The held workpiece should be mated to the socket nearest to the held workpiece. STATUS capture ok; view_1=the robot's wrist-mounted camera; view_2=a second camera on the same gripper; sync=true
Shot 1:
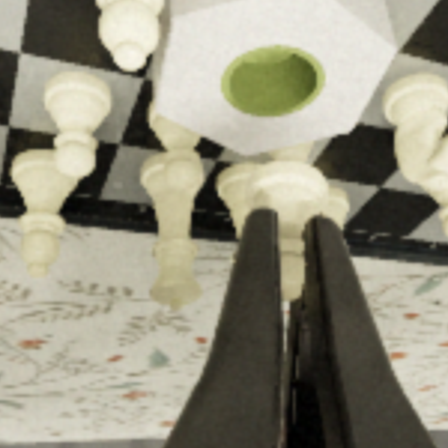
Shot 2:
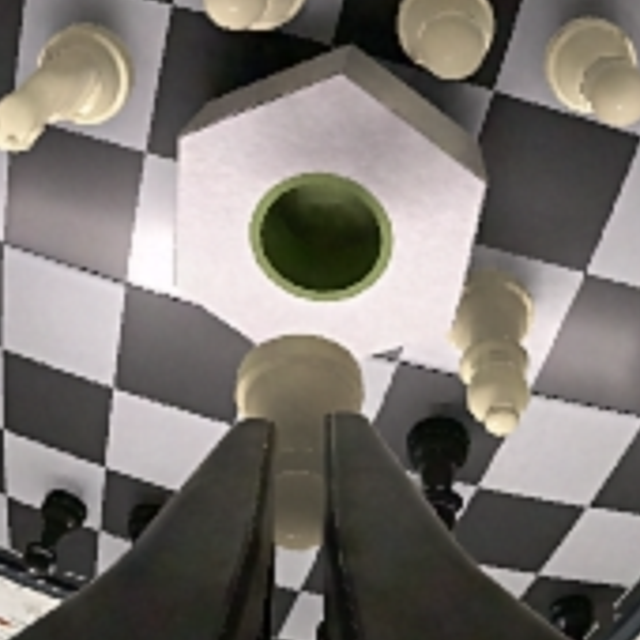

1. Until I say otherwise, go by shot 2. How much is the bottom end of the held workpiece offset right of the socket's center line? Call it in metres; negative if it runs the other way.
0.0018
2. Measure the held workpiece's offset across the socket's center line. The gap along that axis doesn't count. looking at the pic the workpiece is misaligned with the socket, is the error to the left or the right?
to the right
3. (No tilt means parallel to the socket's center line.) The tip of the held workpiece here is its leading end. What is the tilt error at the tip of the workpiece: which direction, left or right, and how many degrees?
Left, 9°
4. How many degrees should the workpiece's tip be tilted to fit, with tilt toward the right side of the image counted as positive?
9°
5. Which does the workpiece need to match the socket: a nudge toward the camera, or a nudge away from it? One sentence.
It needs a nudge toward the camera.
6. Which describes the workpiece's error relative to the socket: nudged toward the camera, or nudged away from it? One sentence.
It's nudged away from the camera.
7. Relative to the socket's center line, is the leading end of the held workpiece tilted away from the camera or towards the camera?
towards
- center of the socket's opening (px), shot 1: [273, 83]
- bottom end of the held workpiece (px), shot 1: [286, 186]
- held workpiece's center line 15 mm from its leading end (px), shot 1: [286, 252]
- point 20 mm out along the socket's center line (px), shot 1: [283, 160]
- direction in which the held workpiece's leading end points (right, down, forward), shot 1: [-0.01, -0.80, 0.60]
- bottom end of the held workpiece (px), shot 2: [300, 378]
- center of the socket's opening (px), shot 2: [320, 239]
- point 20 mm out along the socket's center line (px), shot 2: [301, 310]
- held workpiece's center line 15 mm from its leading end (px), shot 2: [299, 475]
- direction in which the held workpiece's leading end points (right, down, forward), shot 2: [0.01, -0.46, 0.89]
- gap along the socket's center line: 0.0290 m
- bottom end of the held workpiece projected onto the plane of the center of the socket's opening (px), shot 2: [327, 263]
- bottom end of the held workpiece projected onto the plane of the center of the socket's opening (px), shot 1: [271, 69]
